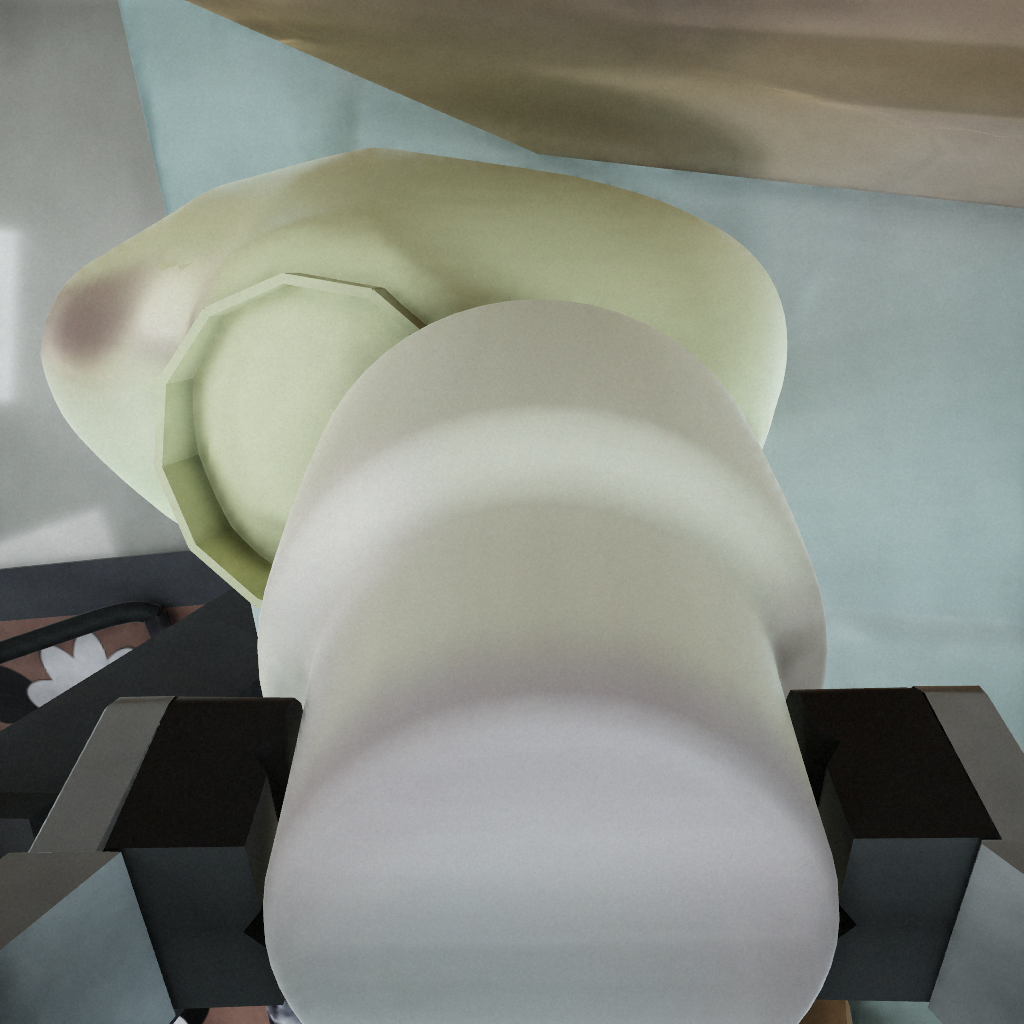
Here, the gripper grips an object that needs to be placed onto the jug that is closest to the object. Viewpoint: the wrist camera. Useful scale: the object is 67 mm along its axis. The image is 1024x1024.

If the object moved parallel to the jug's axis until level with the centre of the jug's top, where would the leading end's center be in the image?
[549, 504]

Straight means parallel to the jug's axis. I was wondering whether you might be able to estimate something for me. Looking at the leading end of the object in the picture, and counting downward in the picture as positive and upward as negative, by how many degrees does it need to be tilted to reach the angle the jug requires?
+10°

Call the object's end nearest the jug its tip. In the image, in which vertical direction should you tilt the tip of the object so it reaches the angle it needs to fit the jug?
Down

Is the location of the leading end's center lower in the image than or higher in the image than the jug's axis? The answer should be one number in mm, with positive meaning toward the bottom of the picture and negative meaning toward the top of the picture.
4.9

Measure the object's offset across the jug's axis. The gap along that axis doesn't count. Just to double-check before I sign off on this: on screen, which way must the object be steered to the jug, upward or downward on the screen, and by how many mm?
Upward, 4.9 mm

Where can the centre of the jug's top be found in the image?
[310, 457]

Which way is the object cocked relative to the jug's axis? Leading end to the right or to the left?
Left

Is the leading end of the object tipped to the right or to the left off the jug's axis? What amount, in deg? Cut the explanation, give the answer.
Left, 13°

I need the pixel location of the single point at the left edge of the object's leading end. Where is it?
[312, 528]

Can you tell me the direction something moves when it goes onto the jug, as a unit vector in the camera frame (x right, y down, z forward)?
[0.24, -0.24, 0.94]

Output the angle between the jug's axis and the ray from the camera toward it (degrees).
28°

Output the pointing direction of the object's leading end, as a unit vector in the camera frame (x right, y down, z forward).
[0.01, -0.42, 0.91]

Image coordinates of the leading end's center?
[535, 520]

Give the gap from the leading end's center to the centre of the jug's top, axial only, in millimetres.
8.5 mm

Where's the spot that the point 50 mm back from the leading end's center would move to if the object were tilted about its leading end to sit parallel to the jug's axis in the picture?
[400, 675]
